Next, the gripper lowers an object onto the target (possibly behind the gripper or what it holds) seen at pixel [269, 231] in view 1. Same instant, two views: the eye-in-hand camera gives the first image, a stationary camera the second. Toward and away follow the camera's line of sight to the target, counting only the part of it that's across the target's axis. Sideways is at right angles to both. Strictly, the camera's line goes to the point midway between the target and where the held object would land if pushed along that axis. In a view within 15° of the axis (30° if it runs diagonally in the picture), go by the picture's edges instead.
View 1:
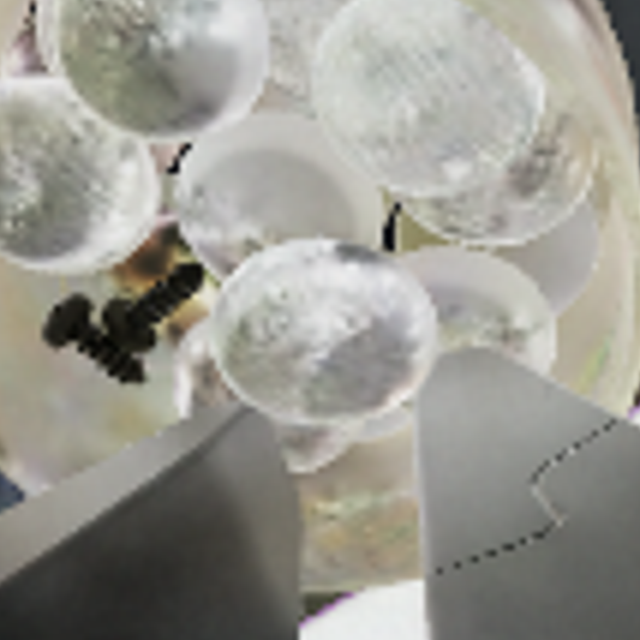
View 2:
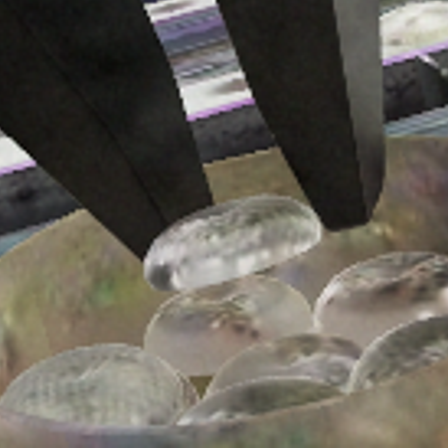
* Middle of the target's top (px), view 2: (285, 357)
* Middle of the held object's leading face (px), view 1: (323, 326)
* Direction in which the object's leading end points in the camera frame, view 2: [0.29, 0.95, -0.07]

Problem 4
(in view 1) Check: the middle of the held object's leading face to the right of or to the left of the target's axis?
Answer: Right

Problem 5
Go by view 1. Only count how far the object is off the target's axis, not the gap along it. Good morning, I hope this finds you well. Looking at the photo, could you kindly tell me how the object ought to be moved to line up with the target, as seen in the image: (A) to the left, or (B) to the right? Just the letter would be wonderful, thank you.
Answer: A
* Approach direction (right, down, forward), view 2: [0.23, 0.96, 0.12]
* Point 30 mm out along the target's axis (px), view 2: (203, 8)
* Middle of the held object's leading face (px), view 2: (236, 259)
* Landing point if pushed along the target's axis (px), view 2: (254, 334)
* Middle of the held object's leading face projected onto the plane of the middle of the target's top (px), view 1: (340, 276)

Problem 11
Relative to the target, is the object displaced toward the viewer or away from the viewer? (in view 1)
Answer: Away from the viewer

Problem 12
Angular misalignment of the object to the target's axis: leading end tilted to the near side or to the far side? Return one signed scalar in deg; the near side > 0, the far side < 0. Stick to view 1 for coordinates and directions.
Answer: 3

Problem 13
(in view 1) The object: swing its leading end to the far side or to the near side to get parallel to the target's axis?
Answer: Far side
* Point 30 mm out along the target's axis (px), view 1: (158, 485)
